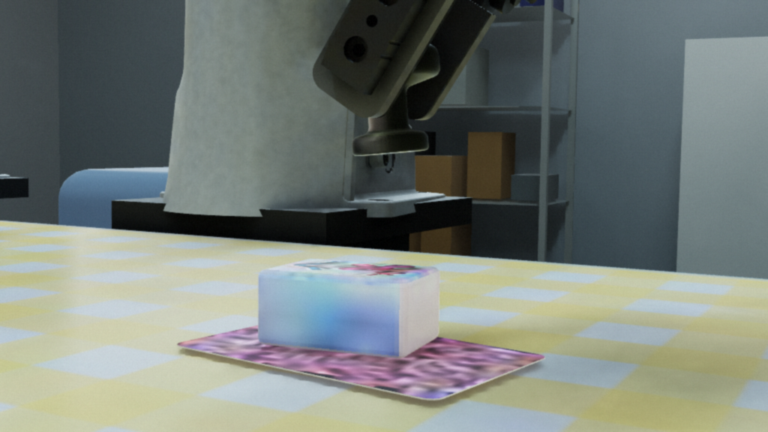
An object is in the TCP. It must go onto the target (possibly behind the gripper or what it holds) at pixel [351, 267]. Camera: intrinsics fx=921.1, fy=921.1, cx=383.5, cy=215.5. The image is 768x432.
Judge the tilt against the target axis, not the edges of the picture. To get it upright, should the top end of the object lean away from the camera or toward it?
toward

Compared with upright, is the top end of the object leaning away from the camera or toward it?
away

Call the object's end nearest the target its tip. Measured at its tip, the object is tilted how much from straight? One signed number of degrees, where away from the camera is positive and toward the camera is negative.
-2°

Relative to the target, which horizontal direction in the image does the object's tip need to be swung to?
Left

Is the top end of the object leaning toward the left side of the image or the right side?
Left side

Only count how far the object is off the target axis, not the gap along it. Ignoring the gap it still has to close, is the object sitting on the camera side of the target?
No

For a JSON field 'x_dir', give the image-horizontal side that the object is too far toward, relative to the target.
right

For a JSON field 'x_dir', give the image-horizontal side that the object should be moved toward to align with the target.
left

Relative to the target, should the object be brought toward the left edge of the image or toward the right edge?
It should be brought toward the left edge.
